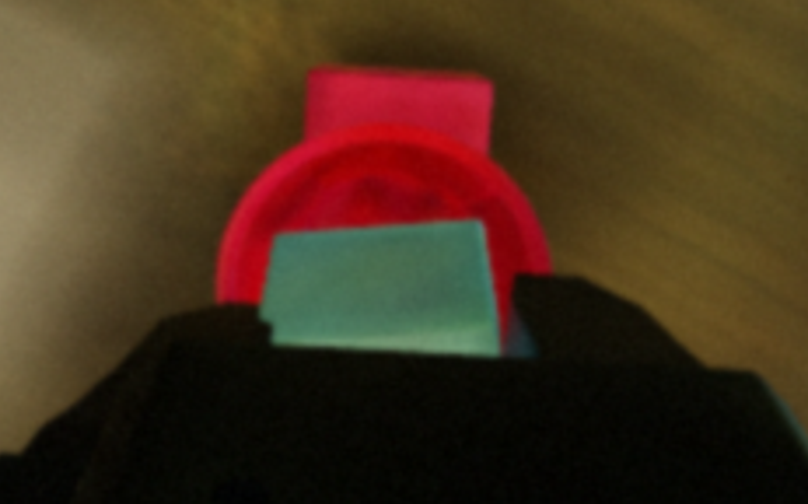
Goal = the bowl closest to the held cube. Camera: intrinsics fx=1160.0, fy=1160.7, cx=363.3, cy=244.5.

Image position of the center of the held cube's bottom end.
[385, 315]
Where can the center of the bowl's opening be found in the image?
[383, 291]
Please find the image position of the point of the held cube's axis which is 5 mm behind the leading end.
[385, 338]
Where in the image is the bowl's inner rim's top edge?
[384, 140]
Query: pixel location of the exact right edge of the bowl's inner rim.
[535, 292]
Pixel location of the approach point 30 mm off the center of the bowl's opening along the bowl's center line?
[384, 352]
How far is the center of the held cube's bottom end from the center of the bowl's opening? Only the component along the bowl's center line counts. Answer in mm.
Unclear when looking along the axis: probably 17 to 34 mm. A look from the side would settle it.
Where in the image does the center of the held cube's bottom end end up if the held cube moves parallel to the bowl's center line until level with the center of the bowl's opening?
[384, 261]
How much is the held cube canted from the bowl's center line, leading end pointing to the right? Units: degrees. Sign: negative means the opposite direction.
0
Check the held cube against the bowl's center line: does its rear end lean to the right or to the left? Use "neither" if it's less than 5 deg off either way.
neither
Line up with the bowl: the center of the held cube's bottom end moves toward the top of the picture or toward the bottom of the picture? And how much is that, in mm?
4 mm down
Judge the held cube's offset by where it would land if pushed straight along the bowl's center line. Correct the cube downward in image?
Yes
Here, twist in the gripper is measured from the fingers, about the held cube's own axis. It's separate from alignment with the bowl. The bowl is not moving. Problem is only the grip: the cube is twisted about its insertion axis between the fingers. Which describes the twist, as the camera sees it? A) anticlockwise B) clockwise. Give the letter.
A
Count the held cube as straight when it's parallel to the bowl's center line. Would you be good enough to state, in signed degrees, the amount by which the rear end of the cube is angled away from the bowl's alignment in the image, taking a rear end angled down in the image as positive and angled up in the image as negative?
+17°
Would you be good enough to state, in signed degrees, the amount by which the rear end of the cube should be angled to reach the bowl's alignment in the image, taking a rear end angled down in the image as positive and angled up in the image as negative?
-17°
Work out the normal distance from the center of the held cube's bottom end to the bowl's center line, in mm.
4
